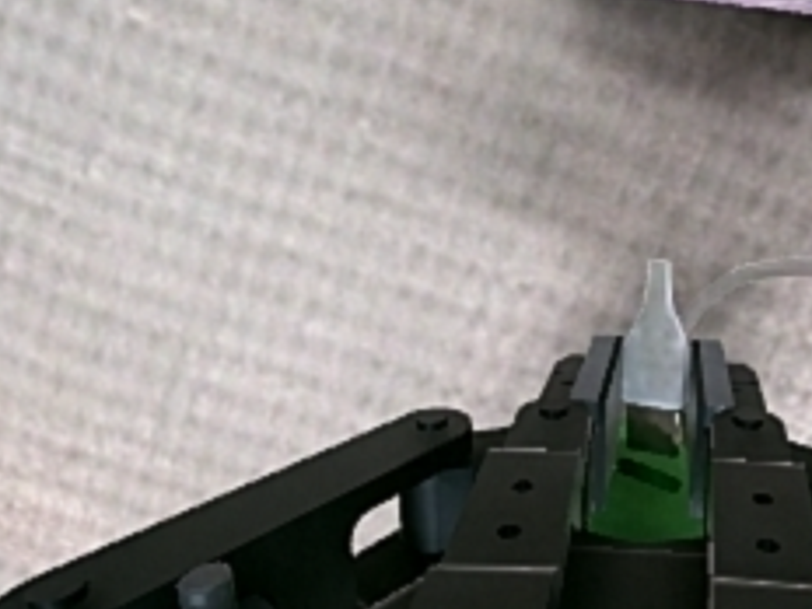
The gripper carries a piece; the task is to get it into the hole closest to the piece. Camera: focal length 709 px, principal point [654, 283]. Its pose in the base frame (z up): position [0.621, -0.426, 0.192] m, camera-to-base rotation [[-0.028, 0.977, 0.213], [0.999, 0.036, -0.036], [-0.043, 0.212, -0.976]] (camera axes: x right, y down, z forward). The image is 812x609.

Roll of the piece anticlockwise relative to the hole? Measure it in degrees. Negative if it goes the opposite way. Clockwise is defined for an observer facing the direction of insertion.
-4.8

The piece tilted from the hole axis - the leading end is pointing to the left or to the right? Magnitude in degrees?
13.8 degrees right

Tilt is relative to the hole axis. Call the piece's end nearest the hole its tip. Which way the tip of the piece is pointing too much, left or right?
It points too much to the right.

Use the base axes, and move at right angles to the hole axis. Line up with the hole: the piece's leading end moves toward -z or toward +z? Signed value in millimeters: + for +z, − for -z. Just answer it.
+2.0

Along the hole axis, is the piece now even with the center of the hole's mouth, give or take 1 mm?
No

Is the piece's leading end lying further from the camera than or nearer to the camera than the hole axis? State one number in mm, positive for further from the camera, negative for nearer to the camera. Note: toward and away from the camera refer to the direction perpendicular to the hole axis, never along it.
+1.9
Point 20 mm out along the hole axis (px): [671, 395]
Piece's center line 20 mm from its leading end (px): [656, 367]
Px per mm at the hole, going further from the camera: 2.1
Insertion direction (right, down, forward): [-0.27, 0.94, 0.22]

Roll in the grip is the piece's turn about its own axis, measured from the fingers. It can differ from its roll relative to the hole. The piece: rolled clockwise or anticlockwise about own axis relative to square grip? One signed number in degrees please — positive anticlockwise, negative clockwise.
-18.0
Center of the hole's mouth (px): [647, 474]
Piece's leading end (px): [653, 451]

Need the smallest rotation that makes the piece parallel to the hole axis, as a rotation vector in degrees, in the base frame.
[0, 1, -14]
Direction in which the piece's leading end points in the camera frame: [-0.03, 0.98, 0.20]
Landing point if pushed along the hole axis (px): [647, 470]

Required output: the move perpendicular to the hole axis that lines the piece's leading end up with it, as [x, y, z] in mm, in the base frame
[0.0, 0.1, 2.0]
